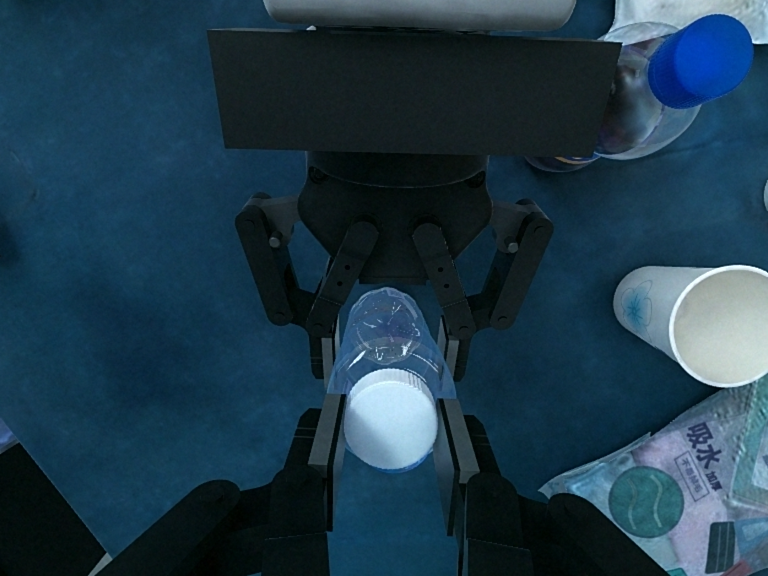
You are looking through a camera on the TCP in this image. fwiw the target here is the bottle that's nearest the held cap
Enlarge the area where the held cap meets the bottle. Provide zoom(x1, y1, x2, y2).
zoom(240, 260, 490, 510)
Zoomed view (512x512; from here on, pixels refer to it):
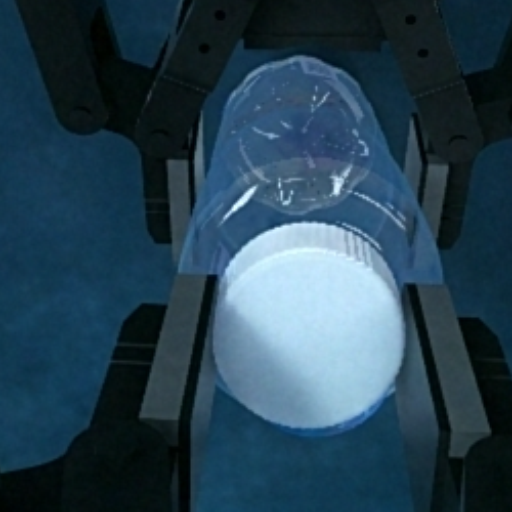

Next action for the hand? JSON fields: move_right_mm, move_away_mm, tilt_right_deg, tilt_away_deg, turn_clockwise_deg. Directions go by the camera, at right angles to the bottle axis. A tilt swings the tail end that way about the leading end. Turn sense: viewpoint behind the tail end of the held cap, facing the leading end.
{"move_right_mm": 0.7, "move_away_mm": 11.6, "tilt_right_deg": 0, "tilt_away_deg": -1, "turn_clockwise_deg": 0}
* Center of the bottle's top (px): (316, 365)
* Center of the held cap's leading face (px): (307, 309)
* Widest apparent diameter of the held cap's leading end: 184 px
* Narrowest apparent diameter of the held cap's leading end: 172 px
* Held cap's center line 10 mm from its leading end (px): (309, 337)
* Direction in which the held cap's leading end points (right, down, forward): [-0.01, -0.17, 0.99]
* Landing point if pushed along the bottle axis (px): (307, 303)
